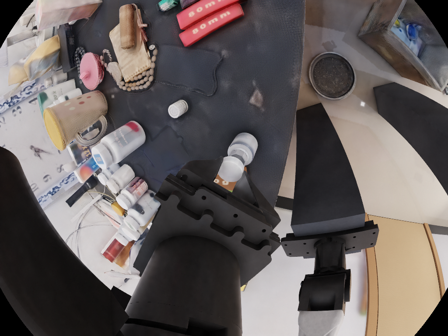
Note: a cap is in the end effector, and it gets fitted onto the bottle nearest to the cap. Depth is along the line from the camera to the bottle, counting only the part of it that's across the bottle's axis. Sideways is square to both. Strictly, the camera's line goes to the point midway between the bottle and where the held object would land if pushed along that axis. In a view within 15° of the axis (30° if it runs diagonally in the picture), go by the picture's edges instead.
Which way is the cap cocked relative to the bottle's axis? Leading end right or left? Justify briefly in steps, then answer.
Leading end at (231, 166)
10 mm back along its center line: (229, 171)
If it were straight, that would be at (228, 171)
The difference has a component of 1.0 px right
At about 0.98 px/mm, that's 1.0 / 0.98 = 1.0 mm
Its back end leans asin(1.0 / 10) = 6° that way, so its leading end points left
Final answer: Left
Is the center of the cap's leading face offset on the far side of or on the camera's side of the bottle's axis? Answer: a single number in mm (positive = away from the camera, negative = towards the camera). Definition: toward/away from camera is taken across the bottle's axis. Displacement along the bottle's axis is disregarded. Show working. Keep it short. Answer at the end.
Leading end at (231, 166), bottle at (236, 161)
Gap along the axis ≈ 11.6 mm
Pushed straight on, it lands at (235, 160)
Its miss has a component of 0.0 px towards the camera
Scale that way ≈ 0.7 px/mm
Offset = 0.0 / 0.7 = 0.0 mm
Final answer: 0.0
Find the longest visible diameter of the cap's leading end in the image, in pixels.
25 px
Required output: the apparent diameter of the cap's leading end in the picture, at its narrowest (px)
20 px
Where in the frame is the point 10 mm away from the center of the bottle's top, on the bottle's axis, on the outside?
(234, 166)
